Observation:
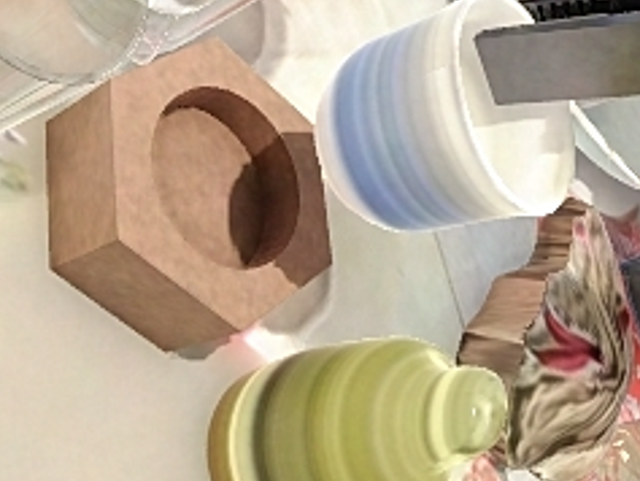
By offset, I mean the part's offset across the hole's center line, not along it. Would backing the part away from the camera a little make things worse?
Yes
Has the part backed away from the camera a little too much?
Yes
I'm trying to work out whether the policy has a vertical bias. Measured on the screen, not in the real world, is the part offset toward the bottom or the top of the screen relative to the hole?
Bottom
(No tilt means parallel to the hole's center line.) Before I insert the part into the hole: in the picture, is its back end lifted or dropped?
Dropped
